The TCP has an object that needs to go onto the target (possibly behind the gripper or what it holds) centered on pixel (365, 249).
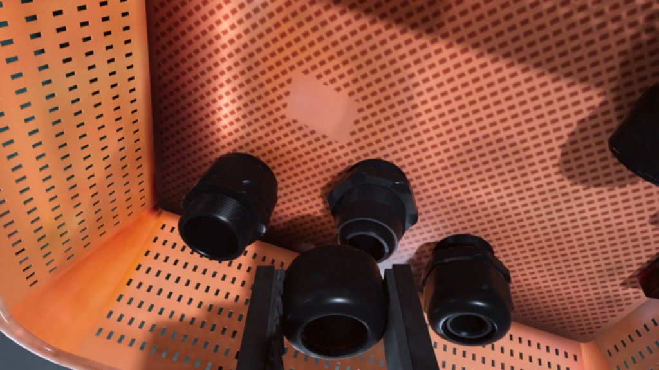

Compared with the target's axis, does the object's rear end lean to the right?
Yes
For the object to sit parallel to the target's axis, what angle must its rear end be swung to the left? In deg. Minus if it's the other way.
+12
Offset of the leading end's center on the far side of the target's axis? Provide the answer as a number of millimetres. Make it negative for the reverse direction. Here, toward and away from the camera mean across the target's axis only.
+3.5
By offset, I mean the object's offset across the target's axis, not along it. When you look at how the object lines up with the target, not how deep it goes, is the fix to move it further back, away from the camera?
No
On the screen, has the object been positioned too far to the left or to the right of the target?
It has been positioned too far to the left.
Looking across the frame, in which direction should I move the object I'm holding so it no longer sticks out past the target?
To the right.
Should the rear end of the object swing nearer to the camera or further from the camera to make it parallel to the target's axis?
Further
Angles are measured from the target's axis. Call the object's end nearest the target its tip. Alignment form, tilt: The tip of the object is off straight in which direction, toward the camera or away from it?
The tip is off straight by 4° away from the camera.
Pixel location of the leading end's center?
(332, 277)
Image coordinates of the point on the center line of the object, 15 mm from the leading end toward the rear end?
(334, 308)
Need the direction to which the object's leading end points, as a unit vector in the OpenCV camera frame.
[-0.02, -0.58, 0.81]
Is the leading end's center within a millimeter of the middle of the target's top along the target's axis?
No
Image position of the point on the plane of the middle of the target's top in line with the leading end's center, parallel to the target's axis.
(339, 249)
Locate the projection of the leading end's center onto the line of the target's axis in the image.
(360, 278)
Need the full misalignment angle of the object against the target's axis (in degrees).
13
